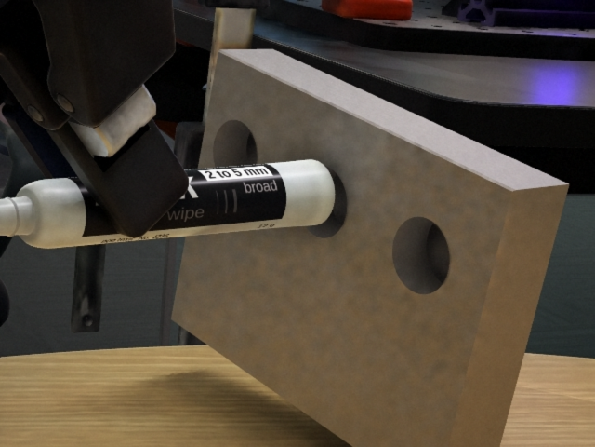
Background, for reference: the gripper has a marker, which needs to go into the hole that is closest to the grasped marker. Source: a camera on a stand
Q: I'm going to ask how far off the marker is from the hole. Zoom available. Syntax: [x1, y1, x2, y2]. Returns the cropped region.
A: [100, 40, 390, 330]
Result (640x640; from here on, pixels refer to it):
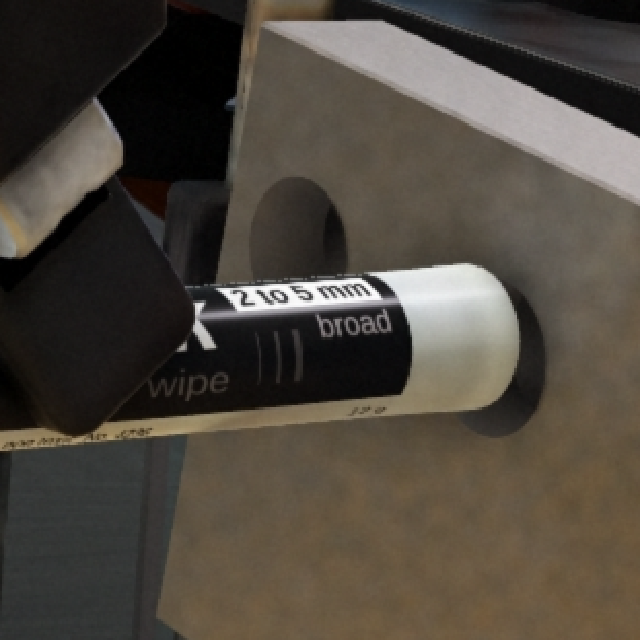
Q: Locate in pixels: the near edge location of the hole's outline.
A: [545, 352]
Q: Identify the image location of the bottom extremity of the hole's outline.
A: [497, 438]
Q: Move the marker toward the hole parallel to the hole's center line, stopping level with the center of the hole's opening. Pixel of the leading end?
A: [492, 334]
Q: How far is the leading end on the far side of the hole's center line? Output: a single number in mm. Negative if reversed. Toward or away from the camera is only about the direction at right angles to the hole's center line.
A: -1
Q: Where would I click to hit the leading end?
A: [471, 336]
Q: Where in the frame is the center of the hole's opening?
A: [489, 357]
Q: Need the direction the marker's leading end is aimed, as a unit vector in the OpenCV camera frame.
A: [0.75, -0.07, 0.66]
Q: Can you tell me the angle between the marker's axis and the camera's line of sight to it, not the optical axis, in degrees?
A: 48
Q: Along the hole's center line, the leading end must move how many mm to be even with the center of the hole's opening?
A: 4 mm
